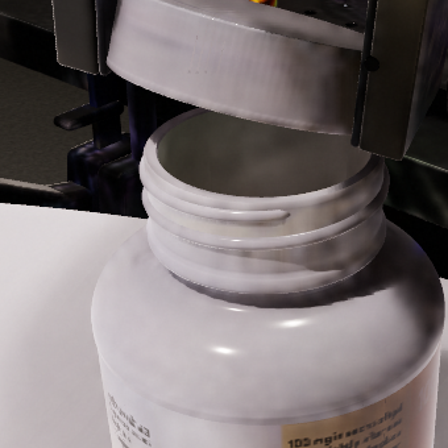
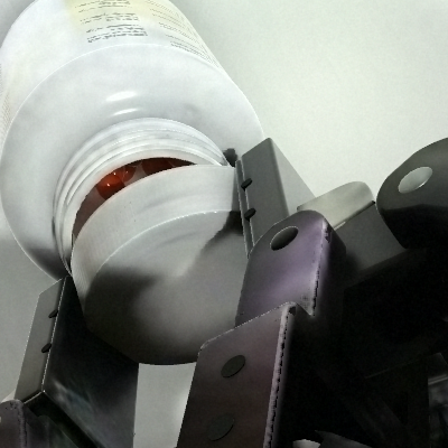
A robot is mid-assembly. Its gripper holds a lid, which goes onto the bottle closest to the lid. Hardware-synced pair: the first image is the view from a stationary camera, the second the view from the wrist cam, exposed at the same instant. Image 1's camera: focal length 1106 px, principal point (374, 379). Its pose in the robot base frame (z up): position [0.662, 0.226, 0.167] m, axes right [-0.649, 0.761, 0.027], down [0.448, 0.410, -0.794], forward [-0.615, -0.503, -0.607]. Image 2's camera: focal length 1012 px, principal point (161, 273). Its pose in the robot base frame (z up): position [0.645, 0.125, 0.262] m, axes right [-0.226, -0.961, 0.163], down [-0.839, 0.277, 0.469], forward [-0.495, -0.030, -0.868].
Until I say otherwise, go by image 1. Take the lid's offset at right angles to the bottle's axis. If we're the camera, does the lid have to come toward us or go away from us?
toward us
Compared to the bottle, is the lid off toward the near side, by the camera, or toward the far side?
Toward the far side, 2.5 mm.
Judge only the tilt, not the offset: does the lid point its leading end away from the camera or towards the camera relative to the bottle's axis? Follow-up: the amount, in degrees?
14° towards
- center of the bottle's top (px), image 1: (265, 146)
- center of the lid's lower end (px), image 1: (246, 94)
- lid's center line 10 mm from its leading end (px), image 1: (261, 23)
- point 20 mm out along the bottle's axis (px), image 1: (260, 9)
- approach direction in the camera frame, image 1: [-0.03, 0.79, 0.61]
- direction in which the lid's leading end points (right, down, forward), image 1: [-0.24, 0.90, 0.36]
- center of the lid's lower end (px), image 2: (181, 248)
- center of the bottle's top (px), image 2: (156, 236)
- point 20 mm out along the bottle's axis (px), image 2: (175, 288)
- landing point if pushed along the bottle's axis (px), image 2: (174, 231)
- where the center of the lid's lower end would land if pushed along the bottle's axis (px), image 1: (248, 139)
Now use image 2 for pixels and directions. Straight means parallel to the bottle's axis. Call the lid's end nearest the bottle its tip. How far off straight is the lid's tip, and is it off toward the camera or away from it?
20°, toward the camera
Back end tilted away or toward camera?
away
